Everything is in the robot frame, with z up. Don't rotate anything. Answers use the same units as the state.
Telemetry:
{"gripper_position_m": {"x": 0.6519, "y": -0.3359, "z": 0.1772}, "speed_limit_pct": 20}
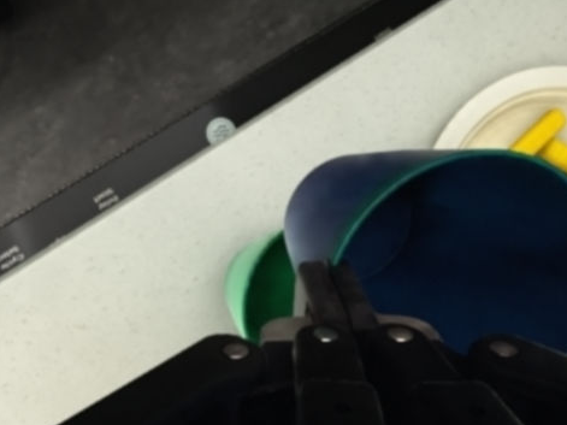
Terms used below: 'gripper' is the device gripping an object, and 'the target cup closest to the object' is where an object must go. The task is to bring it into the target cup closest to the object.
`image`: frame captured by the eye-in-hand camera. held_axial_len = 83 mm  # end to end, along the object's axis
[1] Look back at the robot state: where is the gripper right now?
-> {"x": 0.6519, "y": -0.3359, "z": 0.1772}
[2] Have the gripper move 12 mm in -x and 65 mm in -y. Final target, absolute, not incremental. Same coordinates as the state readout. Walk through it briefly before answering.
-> Now at {"x": 0.6519, "y": -0.3359, "z": 0.1772}
Move by {"x": -0.0120, "y": -0.0650, "z": 0.0000}
x: 0.6519 - 0.0120 = 0.6399
y: -0.3359 - 0.0650 = -0.4009
z: 0.1772 + 0.0000 = 0.1772
Answer: {"x": 0.6399, "y": -0.4009, "z": 0.1772}
